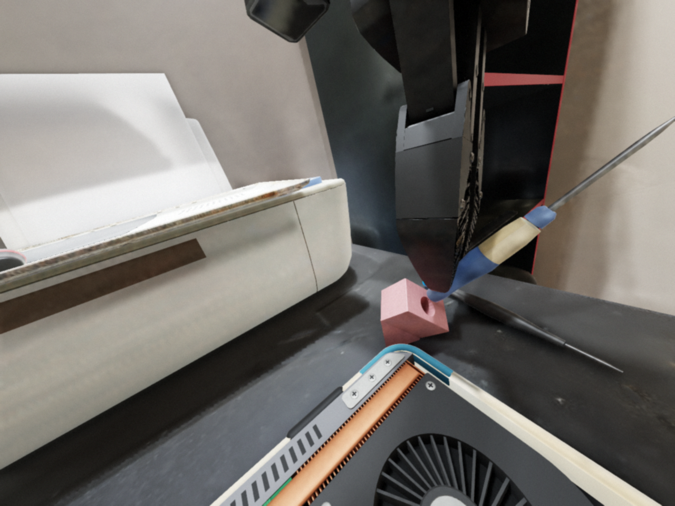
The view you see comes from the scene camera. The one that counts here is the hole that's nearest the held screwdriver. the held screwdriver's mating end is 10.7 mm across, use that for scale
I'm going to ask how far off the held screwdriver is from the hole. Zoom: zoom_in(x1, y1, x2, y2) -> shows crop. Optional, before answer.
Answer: zoom_in(410, 240, 510, 340)
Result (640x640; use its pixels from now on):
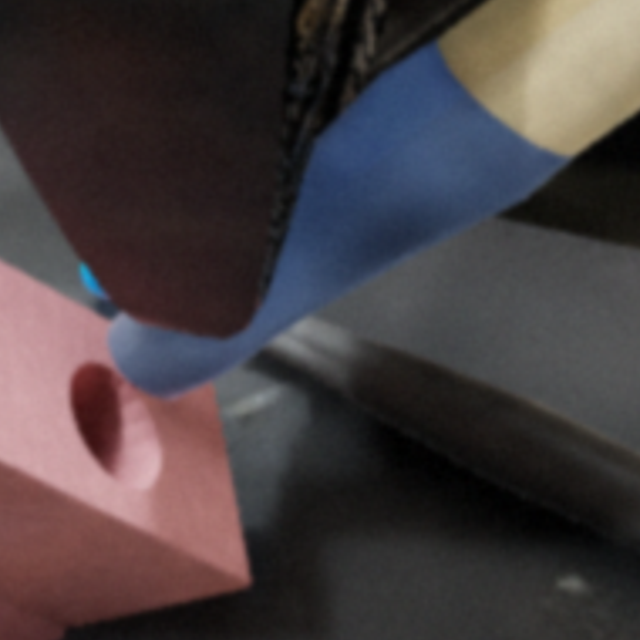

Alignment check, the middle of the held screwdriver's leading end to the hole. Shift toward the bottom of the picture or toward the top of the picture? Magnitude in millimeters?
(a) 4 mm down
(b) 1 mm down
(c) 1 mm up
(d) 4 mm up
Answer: a

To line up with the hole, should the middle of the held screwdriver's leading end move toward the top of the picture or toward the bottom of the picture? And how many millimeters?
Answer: Down, 4 mm

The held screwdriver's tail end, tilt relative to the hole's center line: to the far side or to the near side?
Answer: Near side

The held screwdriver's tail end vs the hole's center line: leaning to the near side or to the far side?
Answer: Near side

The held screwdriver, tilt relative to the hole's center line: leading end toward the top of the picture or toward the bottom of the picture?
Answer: Down

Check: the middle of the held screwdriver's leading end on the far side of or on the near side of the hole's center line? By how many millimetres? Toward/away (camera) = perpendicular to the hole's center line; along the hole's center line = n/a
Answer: Far side, 5 mm

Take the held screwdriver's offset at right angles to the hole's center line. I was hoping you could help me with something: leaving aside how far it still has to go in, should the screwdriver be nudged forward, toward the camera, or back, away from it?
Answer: forward
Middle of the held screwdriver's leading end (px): [131, 369]
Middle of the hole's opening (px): [115, 424]
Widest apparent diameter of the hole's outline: 139 px
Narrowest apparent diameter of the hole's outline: 70 px
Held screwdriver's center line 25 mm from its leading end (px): [321, 229]
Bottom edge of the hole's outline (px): [147, 487]
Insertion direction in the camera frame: [-0.52, 0.48, 0.71]
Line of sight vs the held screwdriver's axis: 58 degrees
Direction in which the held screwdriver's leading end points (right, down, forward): [-0.40, 0.65, 0.64]
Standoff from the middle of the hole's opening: 2 mm
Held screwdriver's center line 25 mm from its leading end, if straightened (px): [365, 279]
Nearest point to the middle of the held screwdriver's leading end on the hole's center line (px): [128, 419]
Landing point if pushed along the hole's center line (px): [118, 374]
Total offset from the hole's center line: 6 mm
